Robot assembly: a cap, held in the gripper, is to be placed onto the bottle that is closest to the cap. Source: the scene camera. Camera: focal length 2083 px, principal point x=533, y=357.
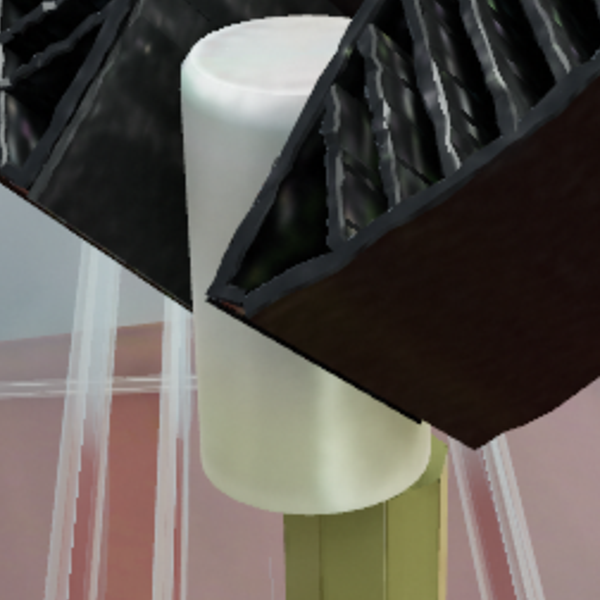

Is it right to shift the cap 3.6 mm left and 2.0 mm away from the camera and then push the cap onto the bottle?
Not yet. That move goes the wrong way. Move the cap 3.6 mm right and 2.0 mm away from the camera. Then guide it straight on.
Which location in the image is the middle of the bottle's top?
x=366, y=456
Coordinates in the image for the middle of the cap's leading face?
x=316, y=452
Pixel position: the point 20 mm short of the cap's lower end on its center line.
x=308, y=195
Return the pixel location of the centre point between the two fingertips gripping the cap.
x=232, y=325
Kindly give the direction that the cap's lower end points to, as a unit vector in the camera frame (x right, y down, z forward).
[-0.02, 0.88, 0.48]
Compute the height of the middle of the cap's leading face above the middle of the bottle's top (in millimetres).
1.6
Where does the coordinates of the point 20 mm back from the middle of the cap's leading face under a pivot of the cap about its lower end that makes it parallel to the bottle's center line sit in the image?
x=311, y=195
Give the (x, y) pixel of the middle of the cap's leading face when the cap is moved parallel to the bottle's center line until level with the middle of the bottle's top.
x=316, y=471
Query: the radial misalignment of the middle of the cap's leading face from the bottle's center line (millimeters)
4.1
